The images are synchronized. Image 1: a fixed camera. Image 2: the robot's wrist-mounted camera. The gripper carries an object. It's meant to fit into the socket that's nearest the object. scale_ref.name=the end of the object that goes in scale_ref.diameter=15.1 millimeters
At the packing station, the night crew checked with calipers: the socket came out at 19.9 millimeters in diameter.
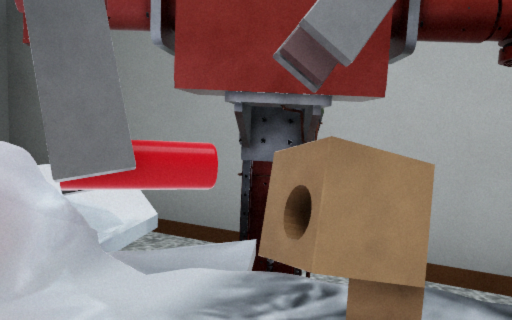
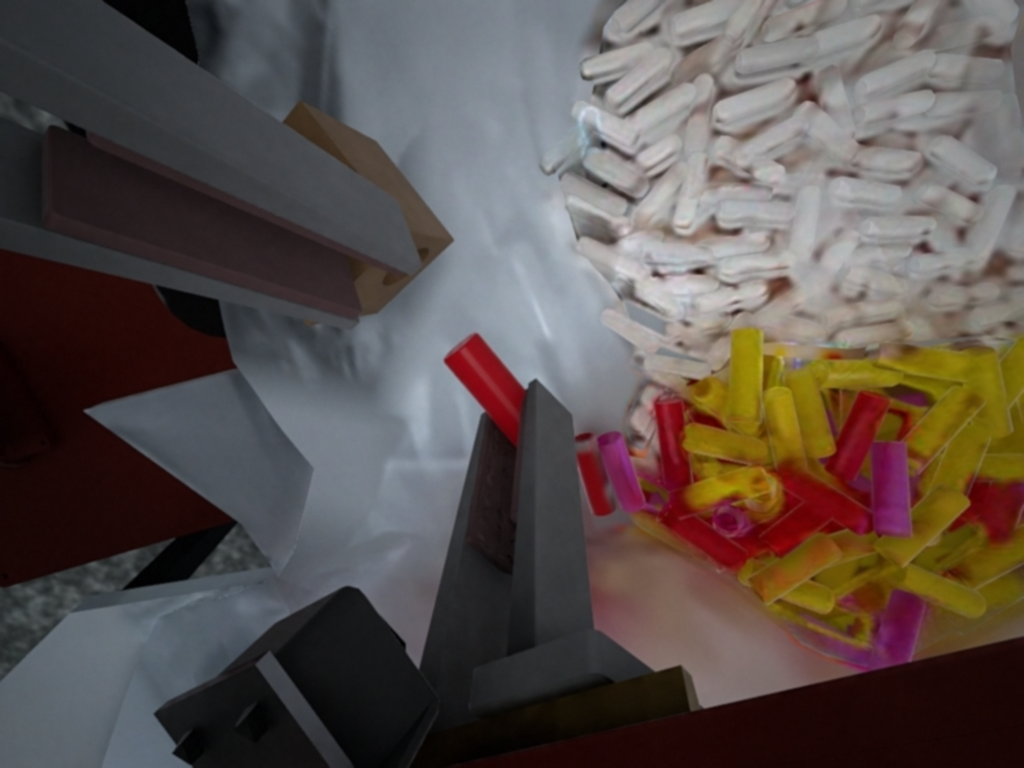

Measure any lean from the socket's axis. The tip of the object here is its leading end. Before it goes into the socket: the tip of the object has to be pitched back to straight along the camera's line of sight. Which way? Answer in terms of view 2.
Away from the lens
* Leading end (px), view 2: (459, 345)
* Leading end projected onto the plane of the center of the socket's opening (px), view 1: (301, 185)
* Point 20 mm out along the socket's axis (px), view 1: (244, 202)
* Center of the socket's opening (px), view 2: (405, 267)
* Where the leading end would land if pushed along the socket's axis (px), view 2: (395, 265)
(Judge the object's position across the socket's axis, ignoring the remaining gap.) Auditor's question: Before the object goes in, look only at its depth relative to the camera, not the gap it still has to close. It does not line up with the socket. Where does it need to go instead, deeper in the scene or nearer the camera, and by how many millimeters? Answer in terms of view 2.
Deeper in the scene, 9.4 mm
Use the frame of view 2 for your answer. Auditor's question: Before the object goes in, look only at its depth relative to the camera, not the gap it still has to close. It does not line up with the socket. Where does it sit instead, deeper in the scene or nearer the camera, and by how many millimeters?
Nearer the camera, 9.4 mm
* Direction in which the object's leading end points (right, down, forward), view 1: [0.94, 0.02, 0.34]
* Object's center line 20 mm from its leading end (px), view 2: (497, 390)
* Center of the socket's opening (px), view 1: (296, 212)
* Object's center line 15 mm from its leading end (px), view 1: (165, 165)
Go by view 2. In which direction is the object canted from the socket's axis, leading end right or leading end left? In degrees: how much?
1.3 degrees left
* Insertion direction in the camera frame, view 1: [0.91, 0.21, 0.35]
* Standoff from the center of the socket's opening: 33.2 mm
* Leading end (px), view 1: (212, 166)
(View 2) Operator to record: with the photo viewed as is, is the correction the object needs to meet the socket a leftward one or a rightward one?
Rightward
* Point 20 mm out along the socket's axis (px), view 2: (442, 312)
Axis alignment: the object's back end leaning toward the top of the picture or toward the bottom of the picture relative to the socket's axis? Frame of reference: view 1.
Down
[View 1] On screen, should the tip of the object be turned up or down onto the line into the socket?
down
